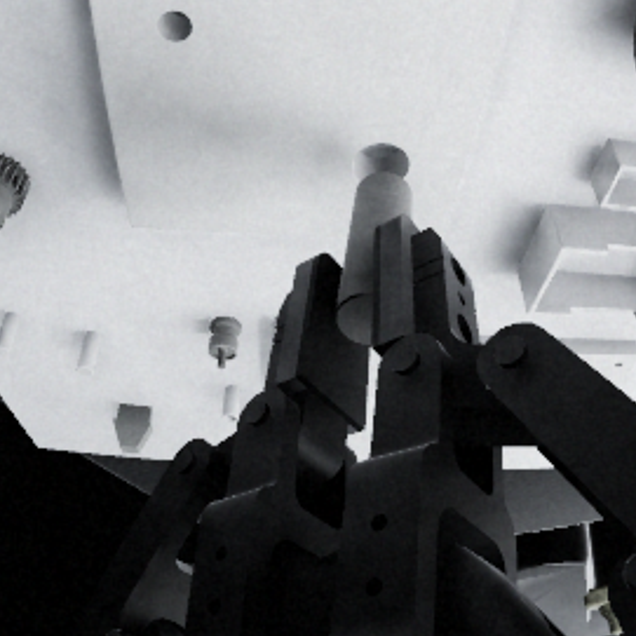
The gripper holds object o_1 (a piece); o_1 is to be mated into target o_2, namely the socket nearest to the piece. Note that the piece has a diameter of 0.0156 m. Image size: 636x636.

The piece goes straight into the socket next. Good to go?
Not yet. Swing the piece's back end 5° right and 11° farther from the camera, pivoting on its leading end. Move the piece 3.6 mm farther from the camera. Then slide it straight in.

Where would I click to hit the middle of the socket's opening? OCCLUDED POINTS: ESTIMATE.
(380, 165)

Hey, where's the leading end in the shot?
(384, 195)

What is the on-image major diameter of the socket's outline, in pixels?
57

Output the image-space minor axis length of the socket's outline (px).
43

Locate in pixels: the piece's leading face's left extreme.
(355, 196)

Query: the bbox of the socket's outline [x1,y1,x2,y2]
[352, 143, 409, 186]

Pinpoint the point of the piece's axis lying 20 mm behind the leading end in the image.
(379, 239)

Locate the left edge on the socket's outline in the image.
(352, 168)

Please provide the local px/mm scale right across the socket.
3.4

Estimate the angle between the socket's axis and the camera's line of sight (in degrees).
41

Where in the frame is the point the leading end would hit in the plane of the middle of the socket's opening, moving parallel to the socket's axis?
(381, 156)

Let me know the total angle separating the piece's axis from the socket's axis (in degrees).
12
